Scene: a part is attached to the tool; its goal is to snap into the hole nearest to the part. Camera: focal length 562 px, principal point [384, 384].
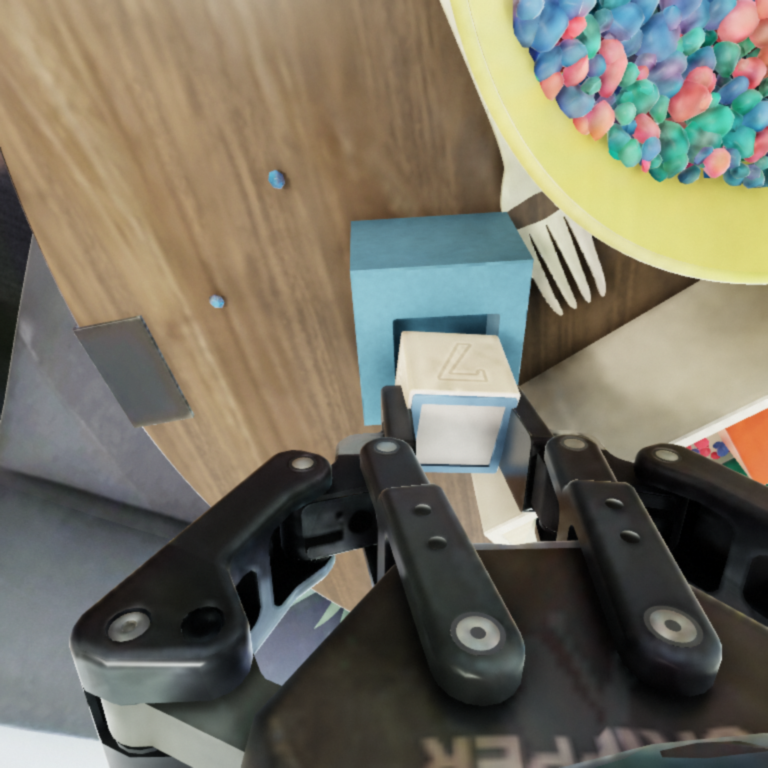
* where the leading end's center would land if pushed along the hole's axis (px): [440, 359]
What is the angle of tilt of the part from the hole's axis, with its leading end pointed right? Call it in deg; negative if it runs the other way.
-1.3
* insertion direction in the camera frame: [-0.04, -0.61, 0.79]
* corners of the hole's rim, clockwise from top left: [392, 319], [500, 312], [492, 397], [396, 403]
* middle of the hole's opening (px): [445, 360]
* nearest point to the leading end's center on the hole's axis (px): [448, 372]
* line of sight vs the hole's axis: 36.4 degrees
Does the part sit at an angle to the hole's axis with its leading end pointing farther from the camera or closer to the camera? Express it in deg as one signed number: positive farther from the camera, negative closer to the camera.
-0.6
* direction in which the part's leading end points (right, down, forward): [-0.06, -0.62, 0.78]
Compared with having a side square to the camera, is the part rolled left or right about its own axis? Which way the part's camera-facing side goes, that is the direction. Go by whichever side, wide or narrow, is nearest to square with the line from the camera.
right
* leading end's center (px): [442, 371]
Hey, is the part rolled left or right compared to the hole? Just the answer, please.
right
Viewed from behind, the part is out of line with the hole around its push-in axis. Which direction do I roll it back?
Counterclockwise
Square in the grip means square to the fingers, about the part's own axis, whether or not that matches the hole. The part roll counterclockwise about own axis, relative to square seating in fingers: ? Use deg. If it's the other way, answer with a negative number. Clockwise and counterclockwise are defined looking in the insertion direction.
-3.8
